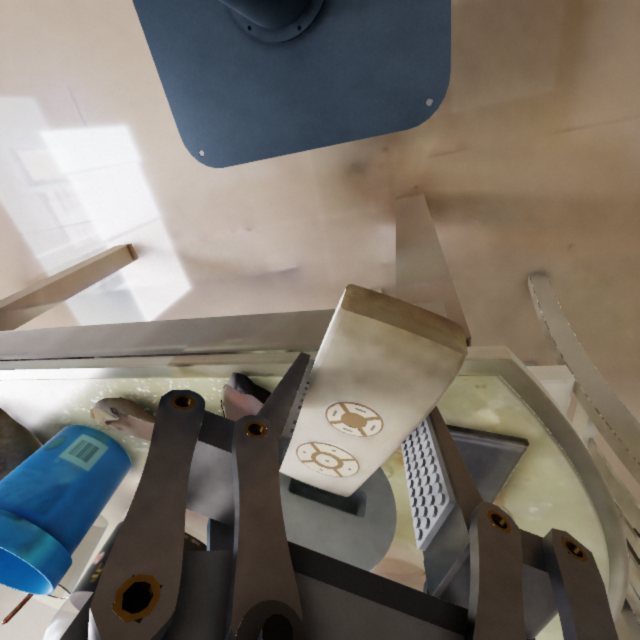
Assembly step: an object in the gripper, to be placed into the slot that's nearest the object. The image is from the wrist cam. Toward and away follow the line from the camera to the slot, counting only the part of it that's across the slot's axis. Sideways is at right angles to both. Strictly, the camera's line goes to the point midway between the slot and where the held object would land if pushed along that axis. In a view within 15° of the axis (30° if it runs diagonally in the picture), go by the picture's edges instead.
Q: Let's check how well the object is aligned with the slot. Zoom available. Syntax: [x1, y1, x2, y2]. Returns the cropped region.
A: [100, 180, 480, 560]
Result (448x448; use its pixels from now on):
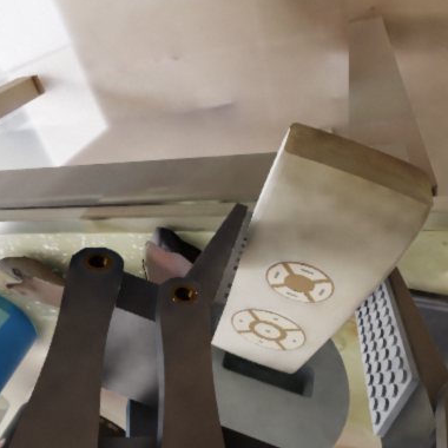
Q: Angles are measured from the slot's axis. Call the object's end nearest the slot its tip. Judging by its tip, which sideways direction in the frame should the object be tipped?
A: Right
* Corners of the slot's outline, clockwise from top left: (229, 338), (314, 368), (312, 399), (220, 367)
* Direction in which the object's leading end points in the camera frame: [-0.26, 0.71, 0.65]
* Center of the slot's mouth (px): (269, 368)
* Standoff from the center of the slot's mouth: 0.0100 m
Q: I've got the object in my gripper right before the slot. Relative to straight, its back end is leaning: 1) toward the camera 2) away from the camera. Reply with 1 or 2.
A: 1
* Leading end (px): (251, 347)
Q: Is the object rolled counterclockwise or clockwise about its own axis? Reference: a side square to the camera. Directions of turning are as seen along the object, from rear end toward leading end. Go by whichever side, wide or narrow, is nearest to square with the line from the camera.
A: Counterclockwise
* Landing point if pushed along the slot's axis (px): (246, 357)
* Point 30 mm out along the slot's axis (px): (286, 336)
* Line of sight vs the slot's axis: 32 degrees
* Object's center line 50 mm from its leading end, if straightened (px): (278, 287)
